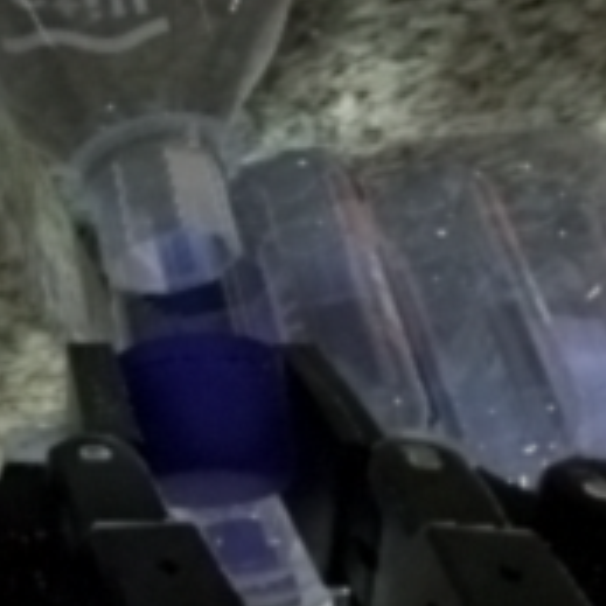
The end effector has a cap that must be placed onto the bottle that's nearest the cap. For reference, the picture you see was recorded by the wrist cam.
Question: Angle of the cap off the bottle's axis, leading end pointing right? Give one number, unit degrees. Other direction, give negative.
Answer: 6
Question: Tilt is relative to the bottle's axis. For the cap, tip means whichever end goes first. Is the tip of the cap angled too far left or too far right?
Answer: Too far right
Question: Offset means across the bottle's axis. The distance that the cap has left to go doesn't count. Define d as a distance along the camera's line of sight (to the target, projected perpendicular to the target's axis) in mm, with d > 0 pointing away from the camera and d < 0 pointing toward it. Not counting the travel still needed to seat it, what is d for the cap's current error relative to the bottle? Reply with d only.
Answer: 5.5
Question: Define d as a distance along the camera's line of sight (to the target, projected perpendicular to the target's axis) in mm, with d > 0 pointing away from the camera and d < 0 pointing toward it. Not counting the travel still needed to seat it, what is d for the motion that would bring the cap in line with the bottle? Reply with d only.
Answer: -5.5
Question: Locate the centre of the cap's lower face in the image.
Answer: (192, 367)
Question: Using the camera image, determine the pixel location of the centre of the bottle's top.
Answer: (173, 263)
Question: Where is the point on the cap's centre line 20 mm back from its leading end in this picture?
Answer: (204, 487)
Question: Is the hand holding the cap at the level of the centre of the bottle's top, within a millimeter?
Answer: no
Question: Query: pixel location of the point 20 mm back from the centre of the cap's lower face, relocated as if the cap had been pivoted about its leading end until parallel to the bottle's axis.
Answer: (218, 485)
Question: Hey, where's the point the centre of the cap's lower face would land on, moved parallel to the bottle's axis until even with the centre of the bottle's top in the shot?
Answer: (173, 277)
